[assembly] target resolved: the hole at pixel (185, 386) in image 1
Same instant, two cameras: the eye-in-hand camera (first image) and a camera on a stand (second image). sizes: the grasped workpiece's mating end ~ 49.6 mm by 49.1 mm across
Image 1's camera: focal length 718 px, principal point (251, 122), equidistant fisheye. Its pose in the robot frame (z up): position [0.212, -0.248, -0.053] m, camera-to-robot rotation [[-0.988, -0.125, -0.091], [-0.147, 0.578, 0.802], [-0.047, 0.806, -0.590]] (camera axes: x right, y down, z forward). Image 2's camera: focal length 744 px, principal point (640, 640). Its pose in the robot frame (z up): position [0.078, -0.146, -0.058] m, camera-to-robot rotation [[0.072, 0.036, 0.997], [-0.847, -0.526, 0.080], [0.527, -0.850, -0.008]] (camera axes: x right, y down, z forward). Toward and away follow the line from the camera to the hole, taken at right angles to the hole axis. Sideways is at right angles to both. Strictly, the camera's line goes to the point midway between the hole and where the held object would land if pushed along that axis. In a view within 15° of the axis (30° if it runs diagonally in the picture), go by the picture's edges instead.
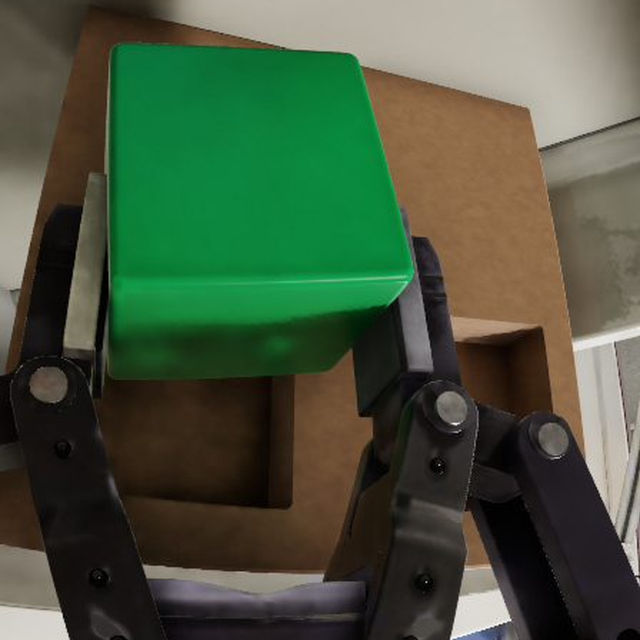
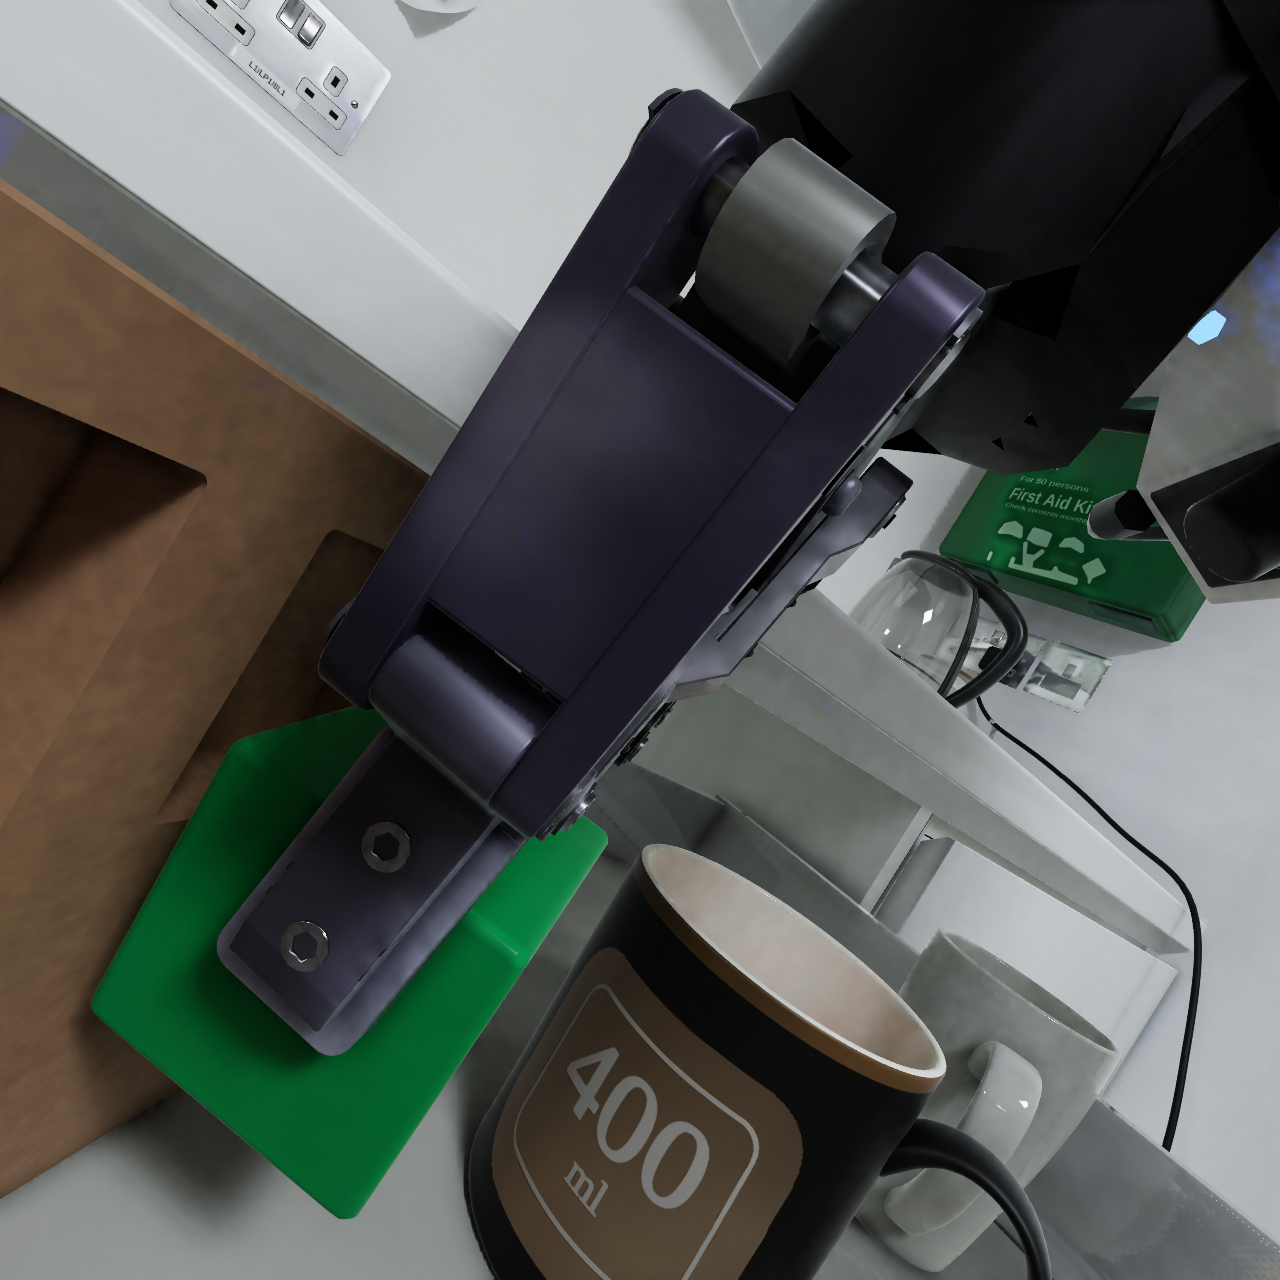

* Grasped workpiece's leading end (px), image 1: (212, 275)
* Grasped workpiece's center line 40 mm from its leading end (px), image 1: (242, 181)
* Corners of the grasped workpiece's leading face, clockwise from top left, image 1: (103, 182), (300, 184), (332, 373), (106, 382)
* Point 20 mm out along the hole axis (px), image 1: (205, 362)
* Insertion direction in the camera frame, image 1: [-0.28, 0.56, 0.78]
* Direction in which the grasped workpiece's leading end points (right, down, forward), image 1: [-0.18, 0.60, 0.78]
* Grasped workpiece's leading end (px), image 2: (269, 823)
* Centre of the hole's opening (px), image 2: (339, 685)
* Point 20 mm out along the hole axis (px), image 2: (426, 746)
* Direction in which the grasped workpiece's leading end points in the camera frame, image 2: [-0.82, -0.56, 0.11]
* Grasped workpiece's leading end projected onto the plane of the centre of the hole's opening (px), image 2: (251, 809)
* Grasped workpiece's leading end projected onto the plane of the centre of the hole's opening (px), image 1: (208, 282)

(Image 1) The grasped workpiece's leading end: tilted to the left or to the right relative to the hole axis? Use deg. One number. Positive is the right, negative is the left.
5.6

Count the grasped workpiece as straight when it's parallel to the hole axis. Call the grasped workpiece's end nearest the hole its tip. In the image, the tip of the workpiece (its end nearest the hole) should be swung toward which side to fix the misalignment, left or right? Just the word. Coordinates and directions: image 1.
left

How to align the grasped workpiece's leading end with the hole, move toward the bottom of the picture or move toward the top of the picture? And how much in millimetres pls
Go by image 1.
Down, 25.4 mm

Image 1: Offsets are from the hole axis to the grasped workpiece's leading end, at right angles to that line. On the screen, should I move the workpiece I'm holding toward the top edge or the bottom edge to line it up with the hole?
bottom

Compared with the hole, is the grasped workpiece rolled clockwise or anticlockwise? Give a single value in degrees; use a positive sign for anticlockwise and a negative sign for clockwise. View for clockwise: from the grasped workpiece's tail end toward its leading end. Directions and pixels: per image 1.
8.5

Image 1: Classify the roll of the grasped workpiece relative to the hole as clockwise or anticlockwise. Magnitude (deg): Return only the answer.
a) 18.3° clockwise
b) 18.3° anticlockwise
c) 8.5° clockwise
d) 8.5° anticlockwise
d

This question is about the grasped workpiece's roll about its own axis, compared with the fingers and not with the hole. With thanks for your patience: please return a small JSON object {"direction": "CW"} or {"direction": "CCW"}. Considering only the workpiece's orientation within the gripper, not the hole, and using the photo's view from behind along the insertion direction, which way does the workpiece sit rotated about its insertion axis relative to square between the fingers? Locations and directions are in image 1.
{"direction": "CCW"}

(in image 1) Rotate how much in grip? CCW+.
-6.9°

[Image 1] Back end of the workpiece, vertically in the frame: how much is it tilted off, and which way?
2.4°, up

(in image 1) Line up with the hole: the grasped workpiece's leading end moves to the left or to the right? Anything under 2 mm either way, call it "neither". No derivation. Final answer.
Left

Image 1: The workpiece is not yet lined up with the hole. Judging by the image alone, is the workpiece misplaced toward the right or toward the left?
Toward the right

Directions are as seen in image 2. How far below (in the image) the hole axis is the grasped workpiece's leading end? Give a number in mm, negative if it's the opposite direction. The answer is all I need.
24.9

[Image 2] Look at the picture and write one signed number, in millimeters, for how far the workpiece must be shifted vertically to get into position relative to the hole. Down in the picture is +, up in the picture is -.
-24.9 mm
